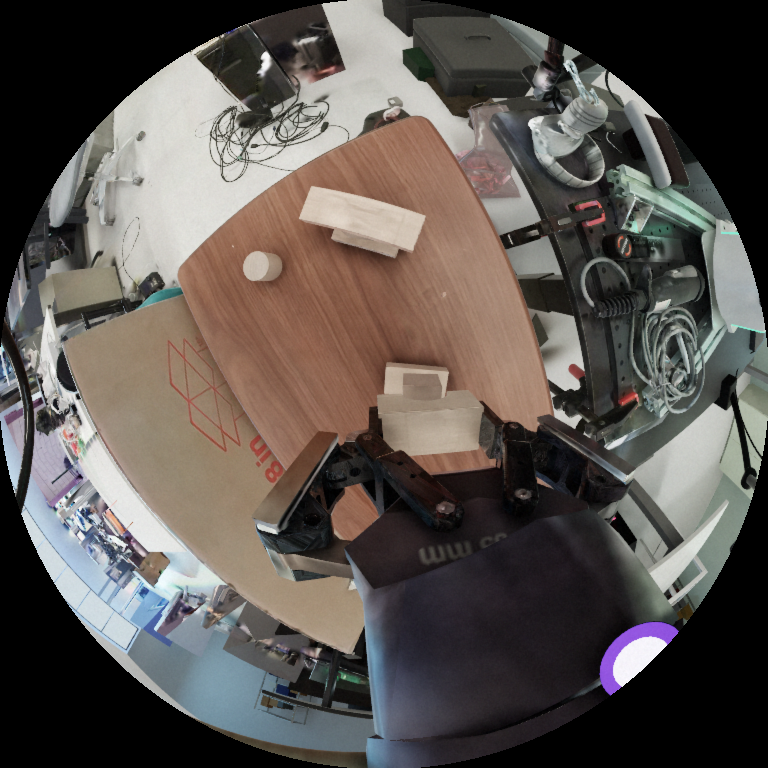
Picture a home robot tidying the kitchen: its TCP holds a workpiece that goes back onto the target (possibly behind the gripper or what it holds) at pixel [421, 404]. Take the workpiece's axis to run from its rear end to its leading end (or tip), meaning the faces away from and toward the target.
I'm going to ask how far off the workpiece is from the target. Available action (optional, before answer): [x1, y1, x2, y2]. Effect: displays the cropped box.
[340, 320, 490, 470]
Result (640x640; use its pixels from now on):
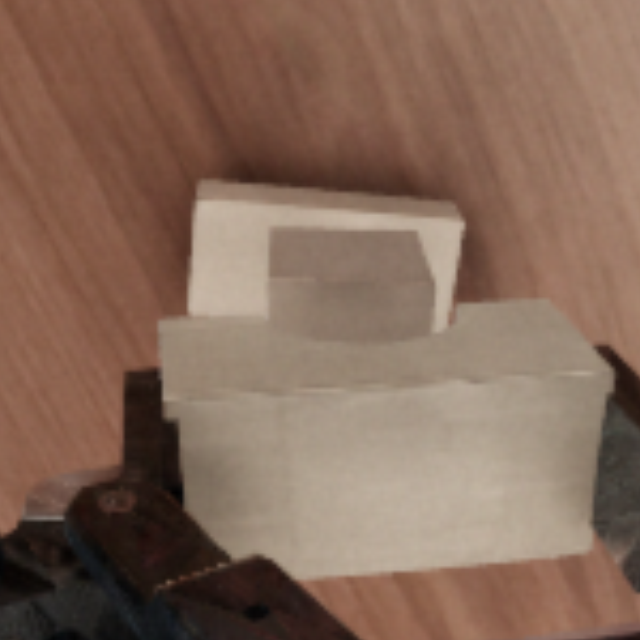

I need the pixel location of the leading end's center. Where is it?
(358, 394)

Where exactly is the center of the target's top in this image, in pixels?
(348, 362)

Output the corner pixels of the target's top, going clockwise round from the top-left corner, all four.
(265, 278), (438, 282), (425, 439), (261, 436)

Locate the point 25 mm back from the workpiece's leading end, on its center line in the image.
(390, 469)

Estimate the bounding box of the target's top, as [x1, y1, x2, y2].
[261, 278, 438, 439]

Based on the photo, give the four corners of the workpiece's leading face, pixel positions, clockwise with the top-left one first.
(158, 317), (548, 297), (534, 461), (167, 487)

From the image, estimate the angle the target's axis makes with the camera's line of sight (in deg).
25 deg

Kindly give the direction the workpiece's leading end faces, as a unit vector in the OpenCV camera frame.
[-0.04, -0.31, 0.95]

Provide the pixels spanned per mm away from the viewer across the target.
5.2

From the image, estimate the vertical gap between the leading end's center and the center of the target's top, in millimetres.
20 mm

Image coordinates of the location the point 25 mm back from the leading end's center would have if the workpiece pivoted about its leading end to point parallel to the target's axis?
(367, 476)

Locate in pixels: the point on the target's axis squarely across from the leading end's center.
(354, 415)

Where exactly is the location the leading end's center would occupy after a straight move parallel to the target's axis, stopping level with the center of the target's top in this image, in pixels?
(351, 343)

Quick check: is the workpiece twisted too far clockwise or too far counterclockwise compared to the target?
counterclockwise

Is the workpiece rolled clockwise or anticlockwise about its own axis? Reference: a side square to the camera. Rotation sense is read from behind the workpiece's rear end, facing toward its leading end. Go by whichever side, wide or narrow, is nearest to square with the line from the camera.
clockwise

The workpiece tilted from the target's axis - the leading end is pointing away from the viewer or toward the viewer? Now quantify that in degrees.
away, 1 deg

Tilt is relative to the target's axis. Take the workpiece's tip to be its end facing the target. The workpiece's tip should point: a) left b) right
b

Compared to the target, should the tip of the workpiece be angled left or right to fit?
Right.

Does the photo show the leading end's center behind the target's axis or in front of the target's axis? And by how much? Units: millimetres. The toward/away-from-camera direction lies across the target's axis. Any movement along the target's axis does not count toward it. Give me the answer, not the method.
in front, 4 mm

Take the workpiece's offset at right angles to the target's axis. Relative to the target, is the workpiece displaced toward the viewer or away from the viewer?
Toward the viewer
